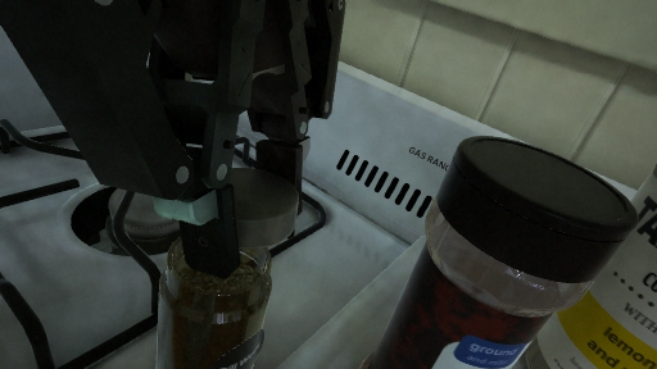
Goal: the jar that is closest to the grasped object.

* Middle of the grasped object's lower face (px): (244, 217)
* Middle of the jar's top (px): (221, 256)
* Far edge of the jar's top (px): (227, 225)
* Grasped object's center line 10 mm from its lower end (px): (245, 197)
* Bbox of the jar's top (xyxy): [167, 224, 271, 295]
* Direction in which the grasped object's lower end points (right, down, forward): [-0.15, 0.88, 0.46]
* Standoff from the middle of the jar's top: 2.9 mm
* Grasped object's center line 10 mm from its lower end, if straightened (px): (247, 198)
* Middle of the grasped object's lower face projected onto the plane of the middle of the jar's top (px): (243, 223)

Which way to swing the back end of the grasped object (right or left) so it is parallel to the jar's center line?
Right

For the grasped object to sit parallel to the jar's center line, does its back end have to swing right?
Yes

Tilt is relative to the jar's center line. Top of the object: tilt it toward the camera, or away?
Toward

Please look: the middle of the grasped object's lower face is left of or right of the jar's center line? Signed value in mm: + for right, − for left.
6.6

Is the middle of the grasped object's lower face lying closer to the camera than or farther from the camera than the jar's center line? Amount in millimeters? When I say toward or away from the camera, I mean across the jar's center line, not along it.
Farther, 22.6 mm

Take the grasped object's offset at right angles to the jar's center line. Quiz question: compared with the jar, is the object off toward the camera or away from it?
Away from it
